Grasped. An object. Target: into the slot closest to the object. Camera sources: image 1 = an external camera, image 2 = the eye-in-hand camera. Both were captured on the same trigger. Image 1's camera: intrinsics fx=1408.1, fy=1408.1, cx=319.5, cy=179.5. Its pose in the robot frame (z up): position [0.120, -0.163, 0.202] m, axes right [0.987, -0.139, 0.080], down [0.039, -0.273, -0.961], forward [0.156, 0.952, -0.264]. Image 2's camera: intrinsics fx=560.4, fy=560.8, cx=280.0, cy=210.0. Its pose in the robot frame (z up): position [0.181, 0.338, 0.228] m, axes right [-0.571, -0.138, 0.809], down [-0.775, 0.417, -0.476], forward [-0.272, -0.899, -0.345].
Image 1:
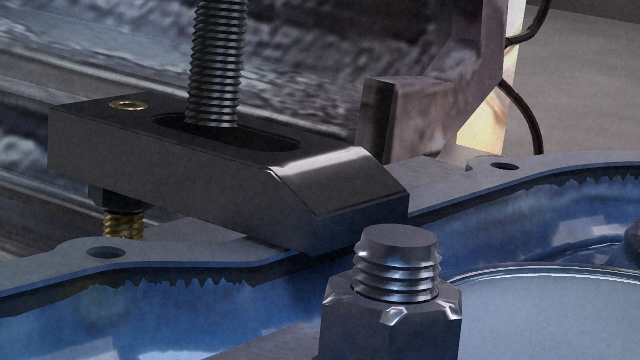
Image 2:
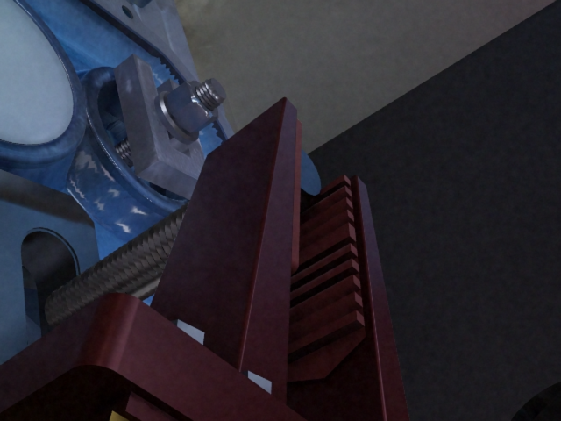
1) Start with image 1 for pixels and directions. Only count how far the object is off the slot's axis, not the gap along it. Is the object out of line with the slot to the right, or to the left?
left

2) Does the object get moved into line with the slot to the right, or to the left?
right

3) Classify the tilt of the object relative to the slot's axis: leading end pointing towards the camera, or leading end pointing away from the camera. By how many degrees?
Towards, 9°

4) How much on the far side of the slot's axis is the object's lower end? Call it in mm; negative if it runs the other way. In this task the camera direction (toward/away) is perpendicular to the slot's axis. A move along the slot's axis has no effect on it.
-0.1

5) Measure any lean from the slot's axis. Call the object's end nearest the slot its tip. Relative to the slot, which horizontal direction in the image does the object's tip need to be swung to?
Right

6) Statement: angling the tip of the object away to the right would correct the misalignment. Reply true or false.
true
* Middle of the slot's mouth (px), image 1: [223, 131]
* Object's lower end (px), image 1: [210, 123]
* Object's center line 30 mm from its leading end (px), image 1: [220, 14]
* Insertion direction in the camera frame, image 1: [-0.08, 0.96, 0.26]
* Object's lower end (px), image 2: [69, 312]
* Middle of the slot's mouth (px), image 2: [56, 306]
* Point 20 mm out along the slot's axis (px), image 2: [105, 275]
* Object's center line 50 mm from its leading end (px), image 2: [189, 238]
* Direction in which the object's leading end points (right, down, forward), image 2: [-0.76, 0.44, 0.48]
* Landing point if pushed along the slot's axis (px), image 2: [64, 315]
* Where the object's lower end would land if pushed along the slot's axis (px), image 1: [210, 130]
